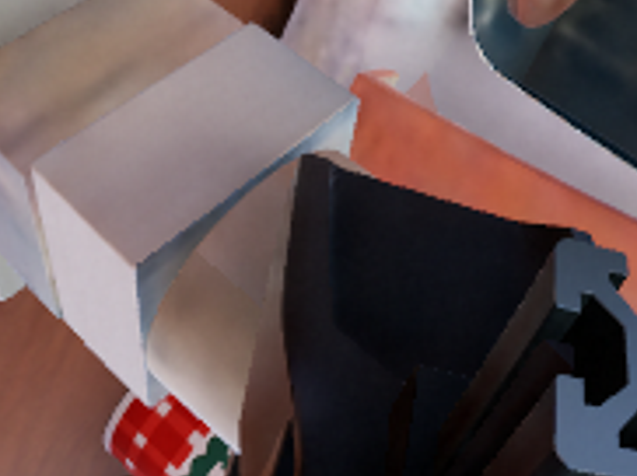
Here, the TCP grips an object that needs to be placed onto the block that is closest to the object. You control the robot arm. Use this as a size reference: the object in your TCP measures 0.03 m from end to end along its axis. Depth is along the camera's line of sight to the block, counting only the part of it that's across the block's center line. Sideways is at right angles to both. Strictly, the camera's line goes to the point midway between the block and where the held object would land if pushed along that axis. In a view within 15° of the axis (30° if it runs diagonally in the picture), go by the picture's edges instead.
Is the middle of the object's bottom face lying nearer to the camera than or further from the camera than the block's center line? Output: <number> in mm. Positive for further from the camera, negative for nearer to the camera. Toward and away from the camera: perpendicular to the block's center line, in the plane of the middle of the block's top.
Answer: -2.5
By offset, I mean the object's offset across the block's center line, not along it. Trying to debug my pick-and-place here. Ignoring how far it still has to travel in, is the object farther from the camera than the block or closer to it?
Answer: Closer
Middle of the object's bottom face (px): [252, 267]
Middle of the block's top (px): [250, 266]
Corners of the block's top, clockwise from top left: [134, 269], [363, 95], [328, 262], [148, 412]
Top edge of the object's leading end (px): [345, 157]
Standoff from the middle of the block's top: 1.1 mm
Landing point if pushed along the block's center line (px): [244, 260]
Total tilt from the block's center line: 1 deg
